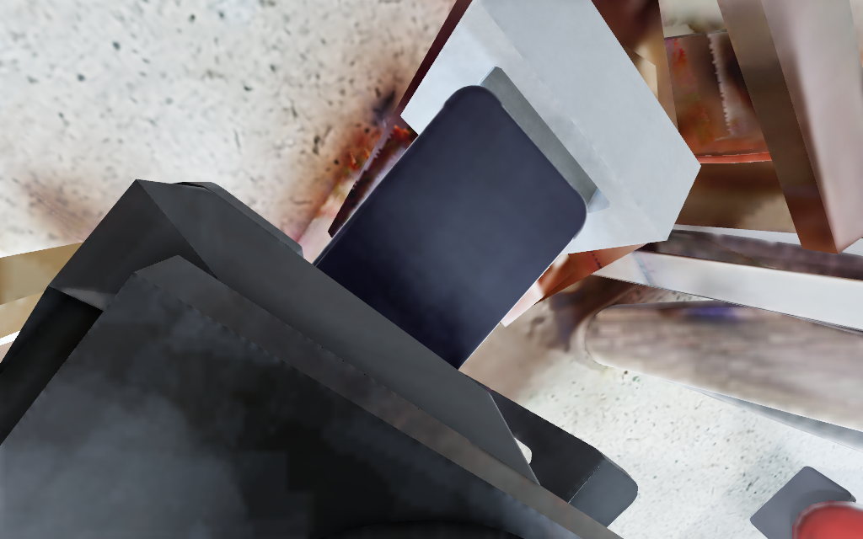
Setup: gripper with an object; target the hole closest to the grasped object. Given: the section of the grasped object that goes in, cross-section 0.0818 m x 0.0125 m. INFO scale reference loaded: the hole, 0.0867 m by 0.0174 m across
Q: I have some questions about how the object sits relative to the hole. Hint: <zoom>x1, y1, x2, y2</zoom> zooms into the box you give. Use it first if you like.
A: <zoom>300, 0, 730, 430</zoom>
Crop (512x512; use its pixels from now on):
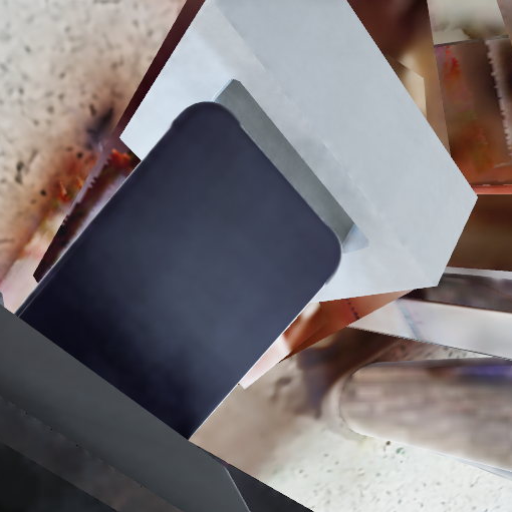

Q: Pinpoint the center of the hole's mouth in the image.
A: (292, 176)

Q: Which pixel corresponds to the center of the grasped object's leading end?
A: (281, 177)

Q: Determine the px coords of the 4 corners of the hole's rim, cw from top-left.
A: (233, 73), (373, 246), (337, 255), (207, 102)

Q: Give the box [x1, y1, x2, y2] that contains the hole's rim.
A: [207, 73, 373, 255]

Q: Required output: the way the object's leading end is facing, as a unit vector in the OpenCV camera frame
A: [0.65, -0.76, -0.04]

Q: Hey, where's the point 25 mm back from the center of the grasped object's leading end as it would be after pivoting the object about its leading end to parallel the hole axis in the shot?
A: (247, 225)

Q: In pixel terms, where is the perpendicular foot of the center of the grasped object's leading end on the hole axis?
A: (275, 201)

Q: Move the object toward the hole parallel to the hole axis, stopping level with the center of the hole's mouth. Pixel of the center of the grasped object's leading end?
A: (300, 150)

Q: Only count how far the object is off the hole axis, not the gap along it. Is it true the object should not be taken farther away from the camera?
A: No

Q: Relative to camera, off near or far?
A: Near

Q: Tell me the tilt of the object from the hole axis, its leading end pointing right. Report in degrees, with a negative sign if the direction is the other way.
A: 6

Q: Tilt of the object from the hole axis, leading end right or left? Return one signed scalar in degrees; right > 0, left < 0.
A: 6

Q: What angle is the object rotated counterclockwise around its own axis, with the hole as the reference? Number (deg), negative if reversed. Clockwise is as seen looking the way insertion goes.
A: -1

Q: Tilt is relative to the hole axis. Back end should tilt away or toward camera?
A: toward
